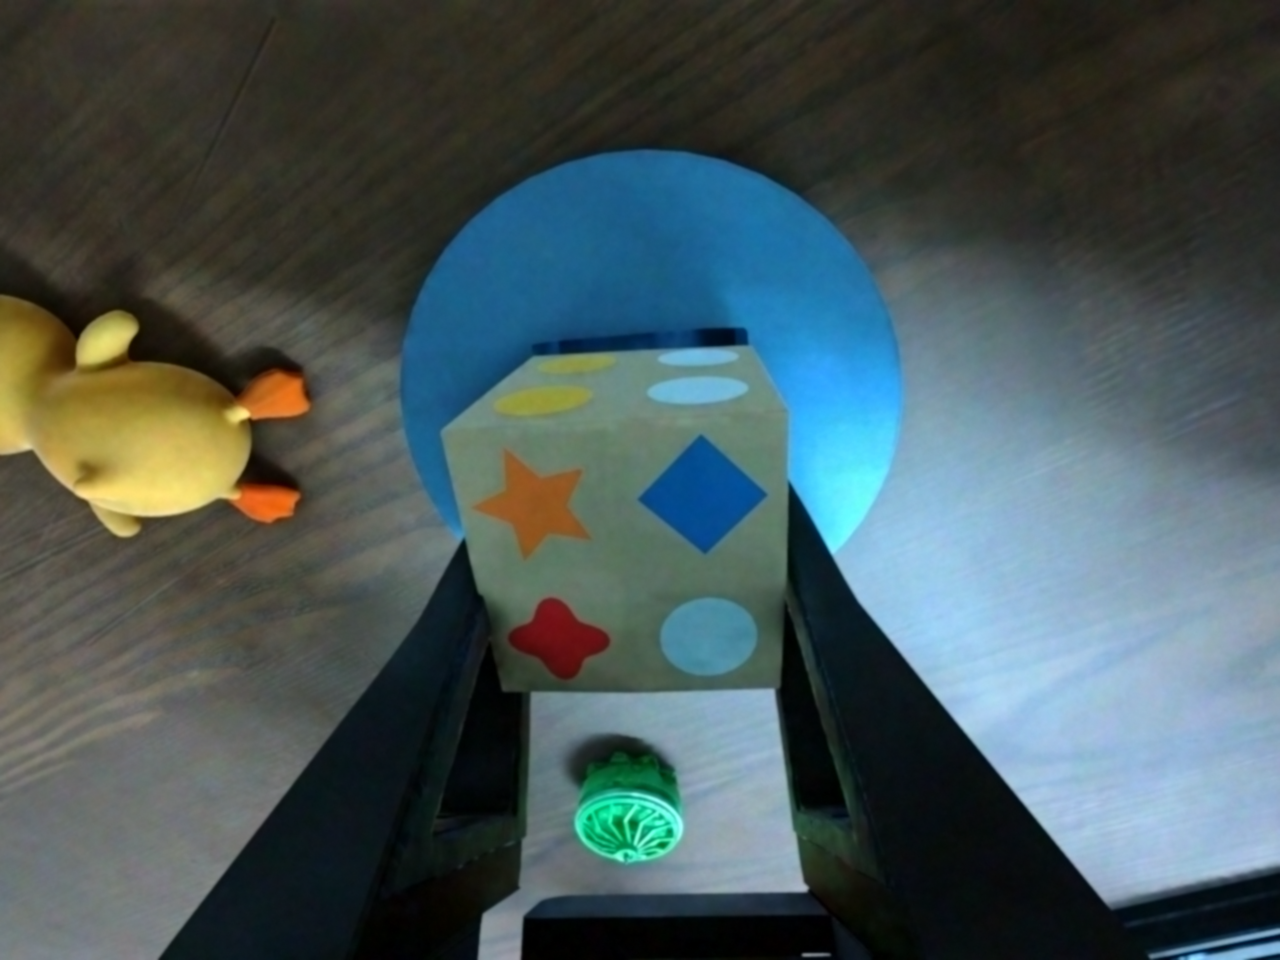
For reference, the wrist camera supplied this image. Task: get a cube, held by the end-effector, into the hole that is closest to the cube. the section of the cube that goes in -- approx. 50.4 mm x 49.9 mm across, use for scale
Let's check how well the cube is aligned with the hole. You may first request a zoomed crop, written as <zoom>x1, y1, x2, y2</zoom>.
<zoom>370, 200, 880, 710</zoom>
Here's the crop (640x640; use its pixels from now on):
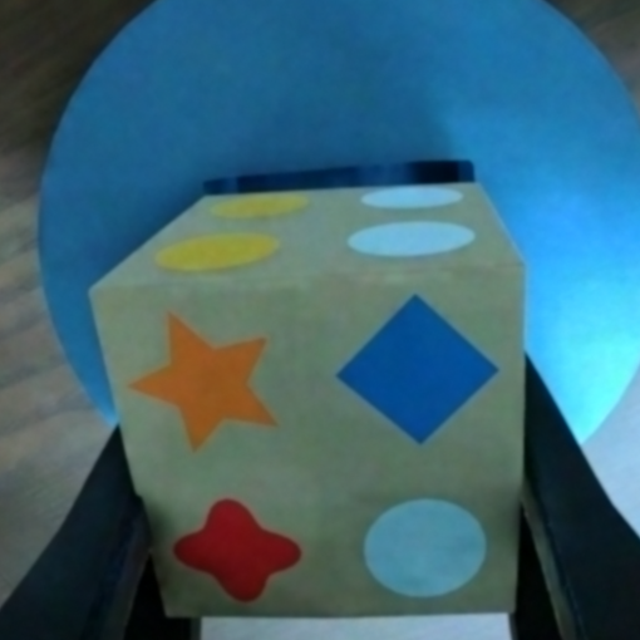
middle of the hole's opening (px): [346, 297]
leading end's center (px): [346, 317]
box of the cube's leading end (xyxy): [202, 180, 479, 431]
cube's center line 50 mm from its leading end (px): [323, 468]
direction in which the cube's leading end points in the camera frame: [0.07, -0.42, 0.91]
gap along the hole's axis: 7.7 mm
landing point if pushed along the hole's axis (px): [348, 301]

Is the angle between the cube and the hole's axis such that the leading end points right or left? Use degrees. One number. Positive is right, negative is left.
+1

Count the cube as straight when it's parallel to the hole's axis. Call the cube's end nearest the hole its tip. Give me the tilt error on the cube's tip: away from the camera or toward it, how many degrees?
Away from the camera, 2°

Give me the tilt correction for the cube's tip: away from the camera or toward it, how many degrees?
Toward the camera, 2°

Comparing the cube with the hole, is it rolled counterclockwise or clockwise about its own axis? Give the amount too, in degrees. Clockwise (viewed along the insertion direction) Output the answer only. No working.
clockwise, 1 deg

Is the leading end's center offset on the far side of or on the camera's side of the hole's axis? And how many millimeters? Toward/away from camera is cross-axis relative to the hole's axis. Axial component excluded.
far side, 0.9 mm
